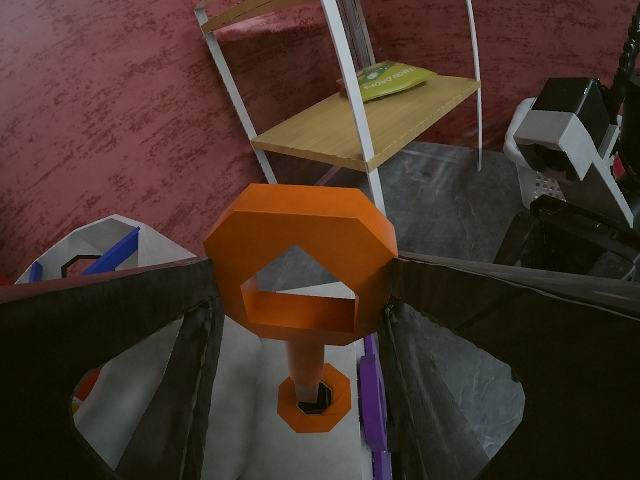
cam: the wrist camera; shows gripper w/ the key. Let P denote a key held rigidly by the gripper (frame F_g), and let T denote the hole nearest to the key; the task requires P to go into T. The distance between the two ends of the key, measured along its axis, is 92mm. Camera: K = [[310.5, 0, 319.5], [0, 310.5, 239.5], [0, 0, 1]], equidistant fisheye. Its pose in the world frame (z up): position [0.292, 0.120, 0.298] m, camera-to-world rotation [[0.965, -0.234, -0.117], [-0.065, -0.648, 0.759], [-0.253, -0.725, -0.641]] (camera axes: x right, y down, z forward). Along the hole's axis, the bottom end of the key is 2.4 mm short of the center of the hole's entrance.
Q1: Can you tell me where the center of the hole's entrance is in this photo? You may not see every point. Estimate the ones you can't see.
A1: (313, 397)
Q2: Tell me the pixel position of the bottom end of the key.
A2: (308, 396)
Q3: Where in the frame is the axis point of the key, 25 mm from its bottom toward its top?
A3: (306, 368)
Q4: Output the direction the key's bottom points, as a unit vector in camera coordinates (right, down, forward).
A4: [-0.01, 0.80, 0.60]
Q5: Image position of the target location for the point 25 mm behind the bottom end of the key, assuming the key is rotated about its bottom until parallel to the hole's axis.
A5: (287, 373)
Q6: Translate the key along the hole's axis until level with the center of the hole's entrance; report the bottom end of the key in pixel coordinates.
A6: (309, 398)
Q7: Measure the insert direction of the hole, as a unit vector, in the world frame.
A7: [0.00, 0.00, -1.00]
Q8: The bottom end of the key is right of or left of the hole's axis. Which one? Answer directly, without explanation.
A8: left
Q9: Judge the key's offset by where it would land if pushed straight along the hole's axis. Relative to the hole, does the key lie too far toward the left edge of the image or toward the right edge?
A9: It lies too far toward the left edge.
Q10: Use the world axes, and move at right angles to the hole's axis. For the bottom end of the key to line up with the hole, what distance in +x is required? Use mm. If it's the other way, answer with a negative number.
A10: 1.6
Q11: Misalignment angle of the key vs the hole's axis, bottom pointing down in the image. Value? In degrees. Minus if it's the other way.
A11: 5
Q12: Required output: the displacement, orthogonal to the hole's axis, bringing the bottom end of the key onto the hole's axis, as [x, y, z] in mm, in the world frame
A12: [1.6, 0.2, 0.0]
